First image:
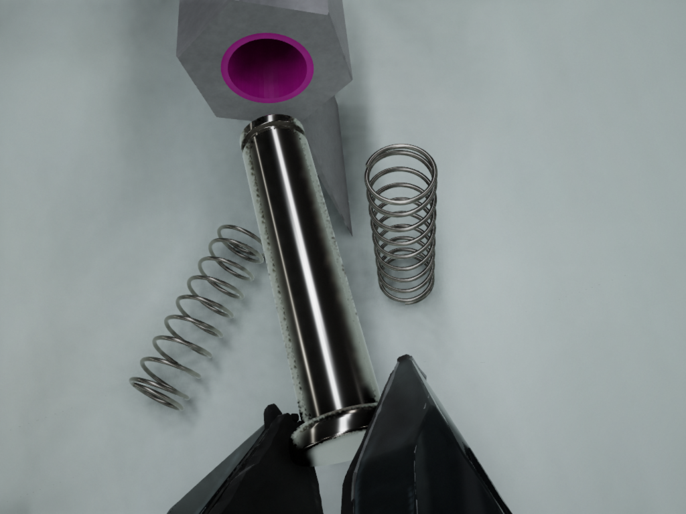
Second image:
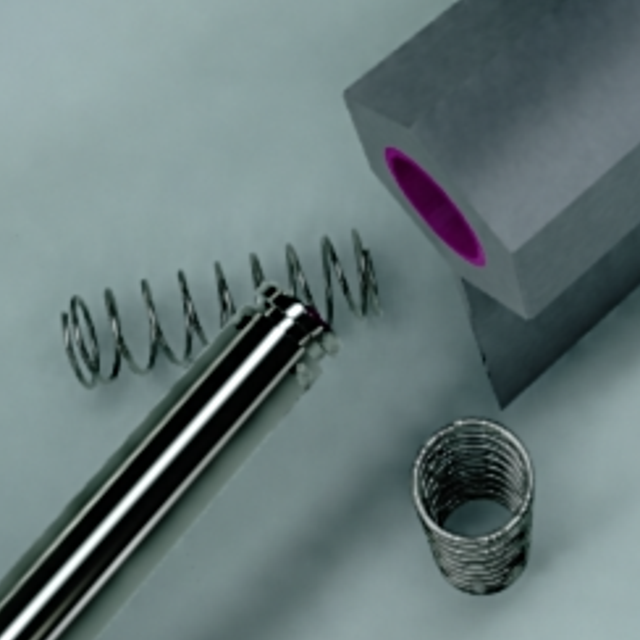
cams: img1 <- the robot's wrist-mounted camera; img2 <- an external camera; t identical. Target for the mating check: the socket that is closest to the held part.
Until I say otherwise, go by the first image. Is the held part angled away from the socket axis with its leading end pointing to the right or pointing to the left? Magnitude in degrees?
left, 9 deg
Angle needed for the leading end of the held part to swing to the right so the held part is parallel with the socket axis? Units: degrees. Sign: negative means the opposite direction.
9
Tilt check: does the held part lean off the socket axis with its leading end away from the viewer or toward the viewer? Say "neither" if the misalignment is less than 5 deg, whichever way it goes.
neither
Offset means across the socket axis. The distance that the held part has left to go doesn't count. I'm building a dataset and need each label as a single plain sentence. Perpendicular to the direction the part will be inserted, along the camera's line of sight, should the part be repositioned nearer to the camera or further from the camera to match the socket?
It should be repositioned further from the camera.
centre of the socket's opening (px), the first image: (267, 70)
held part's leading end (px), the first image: (271, 134)
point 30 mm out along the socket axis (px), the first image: (272, 188)
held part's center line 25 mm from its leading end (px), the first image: (300, 249)
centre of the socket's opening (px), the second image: (434, 207)
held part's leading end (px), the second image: (306, 312)
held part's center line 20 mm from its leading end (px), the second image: (187, 449)
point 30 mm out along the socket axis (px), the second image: (241, 370)
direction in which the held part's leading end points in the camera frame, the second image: [0.63, -0.72, 0.29]
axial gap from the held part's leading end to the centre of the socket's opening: 20 mm
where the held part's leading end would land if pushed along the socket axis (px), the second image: (437, 201)
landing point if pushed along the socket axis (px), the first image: (268, 56)
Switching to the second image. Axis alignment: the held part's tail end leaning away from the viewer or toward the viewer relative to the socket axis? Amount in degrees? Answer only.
toward, 1 deg
